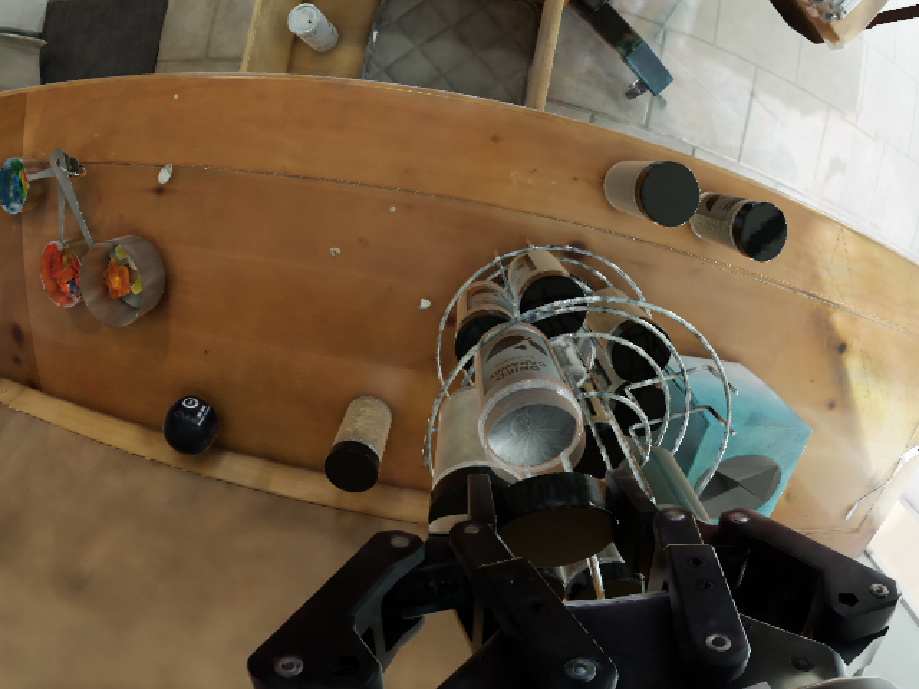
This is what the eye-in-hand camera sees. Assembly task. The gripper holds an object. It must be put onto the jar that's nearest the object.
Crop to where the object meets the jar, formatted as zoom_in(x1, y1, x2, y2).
zoom_in(430, 380, 660, 610)
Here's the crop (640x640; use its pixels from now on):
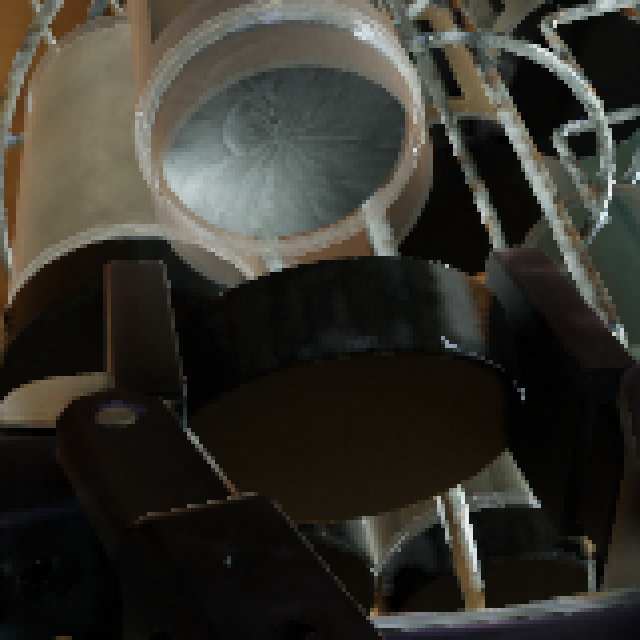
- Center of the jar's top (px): (294, 184)
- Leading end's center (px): (333, 360)
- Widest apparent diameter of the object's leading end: 355 px
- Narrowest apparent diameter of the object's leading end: 183 px
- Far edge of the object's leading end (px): (354, 439)
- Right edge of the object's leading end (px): (507, 324)
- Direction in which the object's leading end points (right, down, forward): [-0.01, -0.61, 0.79]
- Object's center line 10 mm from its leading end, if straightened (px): (345, 415)
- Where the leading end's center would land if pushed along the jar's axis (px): (302, 225)
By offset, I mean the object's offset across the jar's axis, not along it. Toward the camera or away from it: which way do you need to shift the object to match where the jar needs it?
Toward
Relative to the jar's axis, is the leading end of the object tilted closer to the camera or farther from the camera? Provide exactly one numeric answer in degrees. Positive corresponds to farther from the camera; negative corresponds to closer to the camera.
-16
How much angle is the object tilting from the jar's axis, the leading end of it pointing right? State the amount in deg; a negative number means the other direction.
3
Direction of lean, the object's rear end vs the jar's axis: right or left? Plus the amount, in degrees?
Left, 3 degrees
